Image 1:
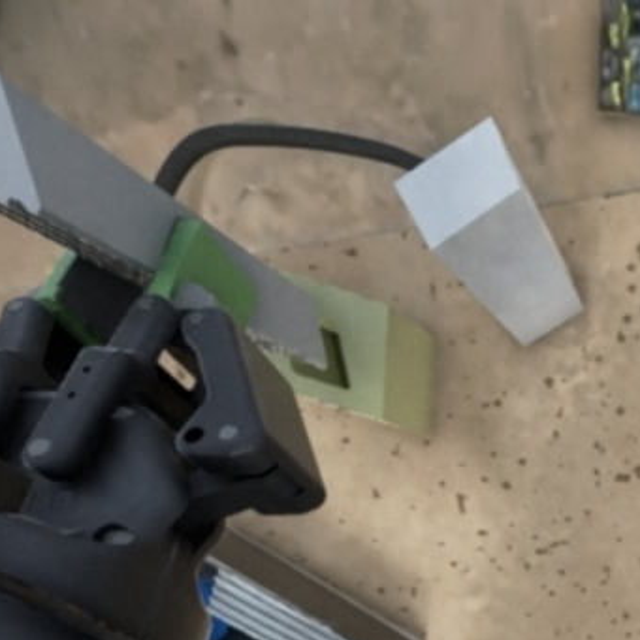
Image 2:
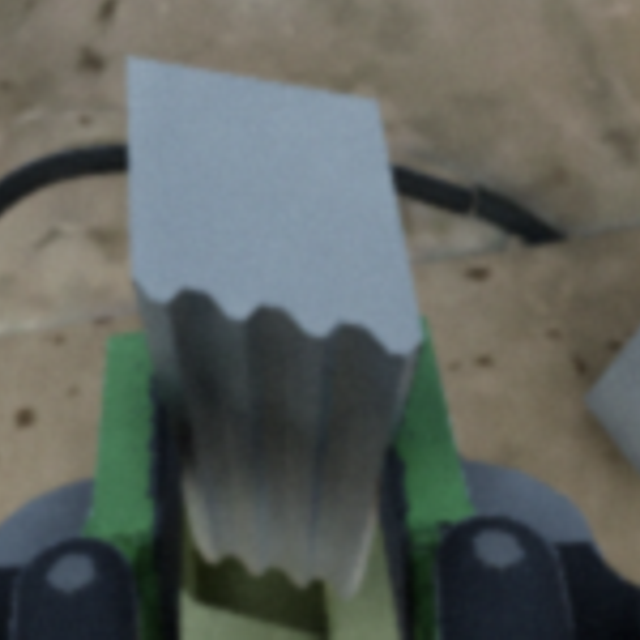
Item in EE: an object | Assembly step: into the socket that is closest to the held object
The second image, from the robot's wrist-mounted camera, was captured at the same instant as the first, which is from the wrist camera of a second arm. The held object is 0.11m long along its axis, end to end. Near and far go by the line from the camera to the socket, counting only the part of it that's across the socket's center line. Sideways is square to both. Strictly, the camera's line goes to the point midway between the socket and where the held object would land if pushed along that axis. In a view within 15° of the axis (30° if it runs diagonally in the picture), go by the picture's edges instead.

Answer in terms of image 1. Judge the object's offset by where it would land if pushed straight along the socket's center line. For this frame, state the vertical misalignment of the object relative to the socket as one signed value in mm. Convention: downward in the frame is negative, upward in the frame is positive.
+4.4 mm
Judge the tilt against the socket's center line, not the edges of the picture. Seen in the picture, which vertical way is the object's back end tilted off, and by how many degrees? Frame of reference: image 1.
Up, 4°
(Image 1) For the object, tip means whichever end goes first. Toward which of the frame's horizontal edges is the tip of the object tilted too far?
Toward the bottom edge
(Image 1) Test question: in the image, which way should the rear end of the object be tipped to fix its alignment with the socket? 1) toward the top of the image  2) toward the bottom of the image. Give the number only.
2
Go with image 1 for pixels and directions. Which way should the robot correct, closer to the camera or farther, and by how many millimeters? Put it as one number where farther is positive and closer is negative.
+2.2 mm
